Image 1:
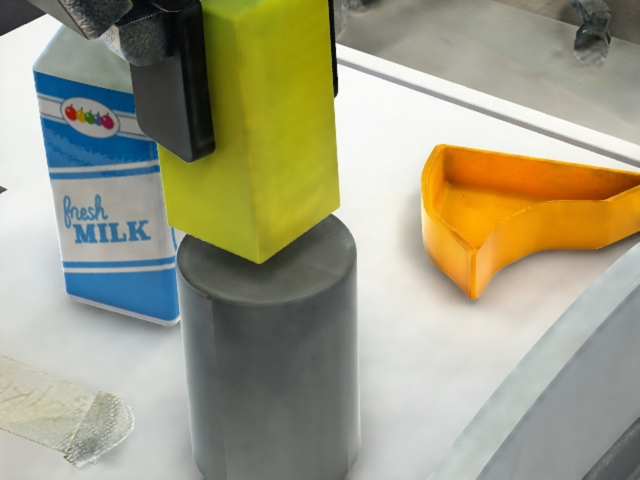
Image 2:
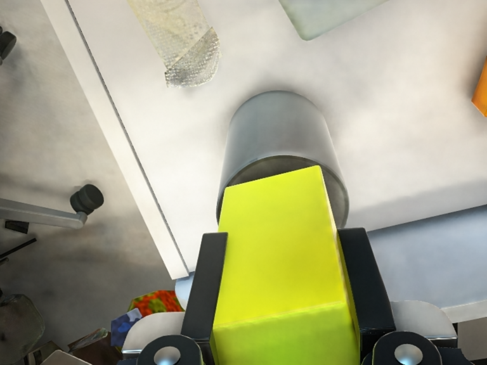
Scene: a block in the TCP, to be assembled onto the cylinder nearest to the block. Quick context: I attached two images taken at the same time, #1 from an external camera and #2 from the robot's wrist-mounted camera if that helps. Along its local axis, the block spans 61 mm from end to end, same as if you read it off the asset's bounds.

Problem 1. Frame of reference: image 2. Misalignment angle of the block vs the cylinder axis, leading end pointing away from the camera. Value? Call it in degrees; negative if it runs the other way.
+1
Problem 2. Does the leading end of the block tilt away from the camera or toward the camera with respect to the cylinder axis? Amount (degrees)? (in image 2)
Away, 1°
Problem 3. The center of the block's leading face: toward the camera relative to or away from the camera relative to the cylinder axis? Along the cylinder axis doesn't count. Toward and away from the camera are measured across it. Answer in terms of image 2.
Toward
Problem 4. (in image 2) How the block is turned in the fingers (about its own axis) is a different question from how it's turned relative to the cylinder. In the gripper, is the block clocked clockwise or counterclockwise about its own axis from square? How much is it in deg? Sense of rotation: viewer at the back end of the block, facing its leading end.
Counterclockwise, 11°
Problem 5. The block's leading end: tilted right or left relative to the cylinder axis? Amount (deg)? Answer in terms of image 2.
Right, 1°
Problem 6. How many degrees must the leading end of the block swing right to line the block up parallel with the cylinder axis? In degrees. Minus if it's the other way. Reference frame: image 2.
-1
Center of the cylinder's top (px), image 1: (264, 250)
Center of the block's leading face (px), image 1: (254, 217)
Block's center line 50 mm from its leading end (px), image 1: (235, 23)
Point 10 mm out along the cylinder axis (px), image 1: (262, 215)
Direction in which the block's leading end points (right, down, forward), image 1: [0.06, 0.83, 0.55]
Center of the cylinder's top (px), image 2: (282, 212)
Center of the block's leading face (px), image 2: (283, 215)
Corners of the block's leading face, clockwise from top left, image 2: (224, 186), (319, 163), (340, 243), (251, 262)
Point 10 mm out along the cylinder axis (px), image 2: (283, 229)
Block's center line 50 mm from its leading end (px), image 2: (288, 331)
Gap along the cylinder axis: 7.6 mm
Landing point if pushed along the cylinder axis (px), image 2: (282, 203)
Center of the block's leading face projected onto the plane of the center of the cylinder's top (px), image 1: (256, 243)
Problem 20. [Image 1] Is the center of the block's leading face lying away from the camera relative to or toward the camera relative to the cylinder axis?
Away
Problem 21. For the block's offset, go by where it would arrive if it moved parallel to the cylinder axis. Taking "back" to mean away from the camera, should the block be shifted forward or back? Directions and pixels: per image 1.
forward
